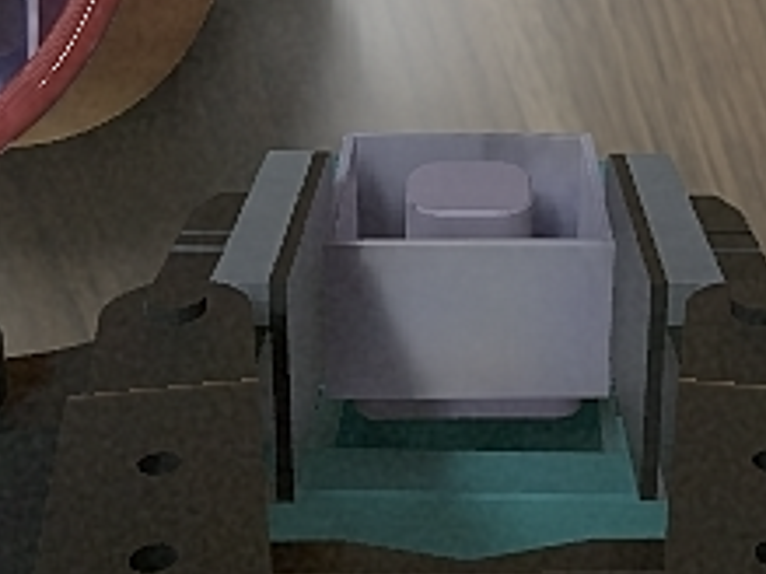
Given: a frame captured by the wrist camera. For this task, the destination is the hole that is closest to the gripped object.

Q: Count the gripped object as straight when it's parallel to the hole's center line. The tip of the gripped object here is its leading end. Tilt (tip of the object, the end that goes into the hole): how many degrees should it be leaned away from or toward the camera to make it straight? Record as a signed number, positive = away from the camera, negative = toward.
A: -3°
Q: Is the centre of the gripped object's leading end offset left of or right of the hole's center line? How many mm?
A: 0 mm
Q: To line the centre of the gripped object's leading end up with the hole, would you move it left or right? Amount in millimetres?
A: 0 mm
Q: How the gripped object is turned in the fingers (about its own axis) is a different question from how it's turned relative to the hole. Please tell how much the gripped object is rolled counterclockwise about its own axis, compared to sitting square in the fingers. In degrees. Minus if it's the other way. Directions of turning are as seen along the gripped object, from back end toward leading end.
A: 0
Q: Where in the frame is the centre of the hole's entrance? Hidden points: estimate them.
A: (469, 371)
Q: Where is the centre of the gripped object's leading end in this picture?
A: (468, 358)
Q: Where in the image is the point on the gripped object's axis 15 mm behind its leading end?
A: (469, 250)
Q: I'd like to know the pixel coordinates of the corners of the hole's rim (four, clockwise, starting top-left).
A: (344, 304), (602, 309), (622, 453), (306, 448)
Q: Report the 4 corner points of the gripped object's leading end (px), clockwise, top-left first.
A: (368, 305), (567, 304), (584, 419), (352, 421)
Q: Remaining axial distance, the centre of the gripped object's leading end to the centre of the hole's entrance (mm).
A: 2 mm
